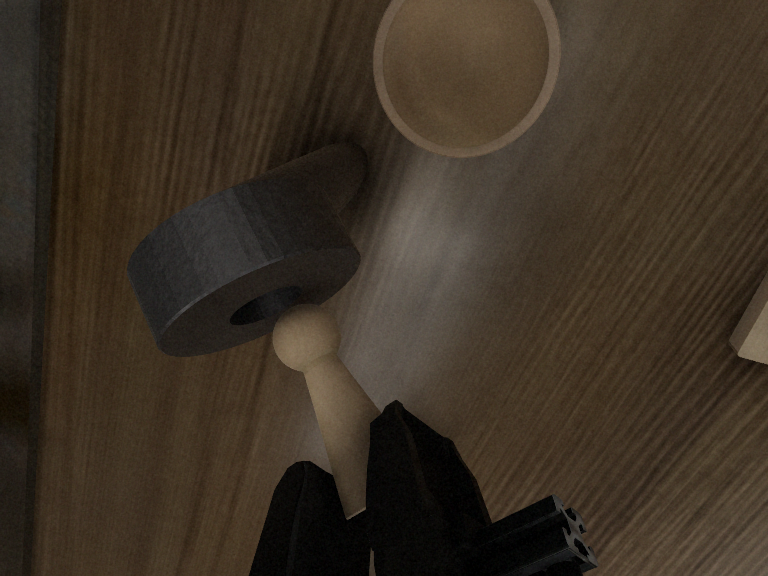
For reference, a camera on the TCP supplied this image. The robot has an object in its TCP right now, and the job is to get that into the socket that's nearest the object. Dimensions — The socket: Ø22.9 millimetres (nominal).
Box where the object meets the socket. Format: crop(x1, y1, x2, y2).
crop(170, 230, 410, 470)
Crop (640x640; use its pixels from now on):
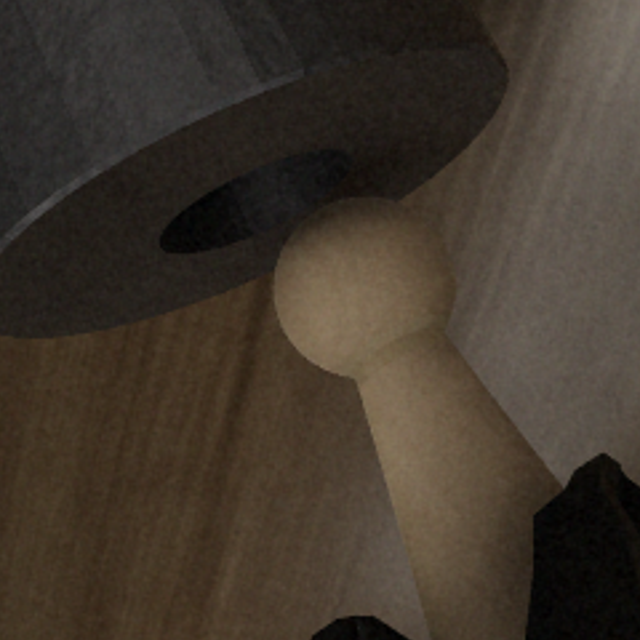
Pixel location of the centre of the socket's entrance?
(258, 202)
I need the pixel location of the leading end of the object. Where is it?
(327, 211)
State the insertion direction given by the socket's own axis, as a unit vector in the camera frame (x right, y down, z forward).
[-0.47, -0.85, 0.22]
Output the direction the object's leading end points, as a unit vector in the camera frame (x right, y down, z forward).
[-0.48, -0.81, 0.33]
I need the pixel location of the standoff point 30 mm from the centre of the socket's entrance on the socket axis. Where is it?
(376, 446)
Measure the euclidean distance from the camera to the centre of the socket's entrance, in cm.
15.8 cm
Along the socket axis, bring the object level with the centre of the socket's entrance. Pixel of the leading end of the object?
(316, 189)
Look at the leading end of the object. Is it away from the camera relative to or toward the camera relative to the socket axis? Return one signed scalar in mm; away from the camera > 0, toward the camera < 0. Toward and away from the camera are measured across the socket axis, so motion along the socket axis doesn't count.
5.3
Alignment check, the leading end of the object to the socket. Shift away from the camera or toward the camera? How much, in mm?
Toward, 5.3 mm
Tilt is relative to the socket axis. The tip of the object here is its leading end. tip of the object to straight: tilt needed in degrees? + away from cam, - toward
-6.8°
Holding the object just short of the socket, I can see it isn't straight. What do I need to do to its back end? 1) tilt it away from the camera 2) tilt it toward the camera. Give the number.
1
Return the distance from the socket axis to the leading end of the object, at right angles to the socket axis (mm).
8.3 mm
